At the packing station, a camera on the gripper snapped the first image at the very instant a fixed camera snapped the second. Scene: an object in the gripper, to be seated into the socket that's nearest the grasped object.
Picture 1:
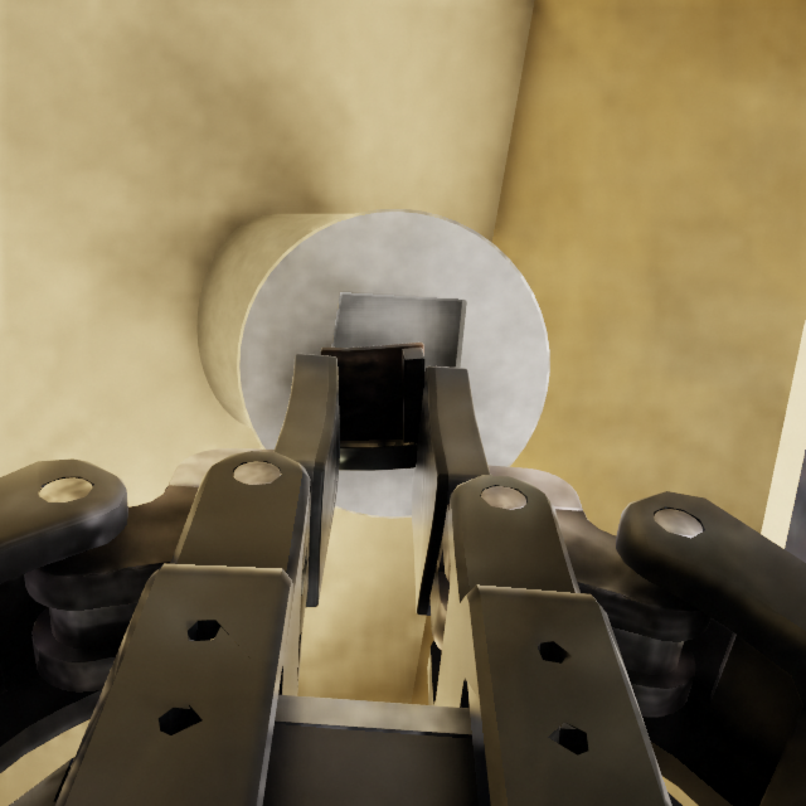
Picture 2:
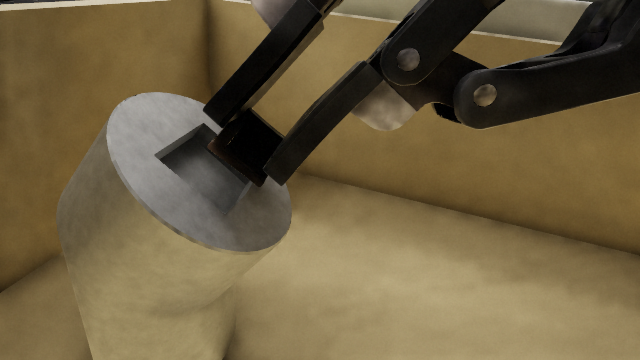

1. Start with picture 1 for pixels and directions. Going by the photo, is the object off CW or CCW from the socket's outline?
It's off 6° CCW.

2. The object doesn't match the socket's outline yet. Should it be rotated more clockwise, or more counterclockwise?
It should be rotated more clockwise.

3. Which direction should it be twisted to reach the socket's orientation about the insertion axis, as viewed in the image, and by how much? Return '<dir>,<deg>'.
clockwise,6

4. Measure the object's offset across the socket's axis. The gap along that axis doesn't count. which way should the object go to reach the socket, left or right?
right

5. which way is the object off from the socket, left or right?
left

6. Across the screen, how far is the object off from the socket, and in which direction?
4 mm to the left

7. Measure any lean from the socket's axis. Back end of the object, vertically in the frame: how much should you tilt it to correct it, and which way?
12°, up

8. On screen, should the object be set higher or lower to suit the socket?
higher

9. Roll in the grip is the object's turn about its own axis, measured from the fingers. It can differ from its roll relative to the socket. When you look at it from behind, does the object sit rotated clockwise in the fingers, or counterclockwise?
counterclockwise
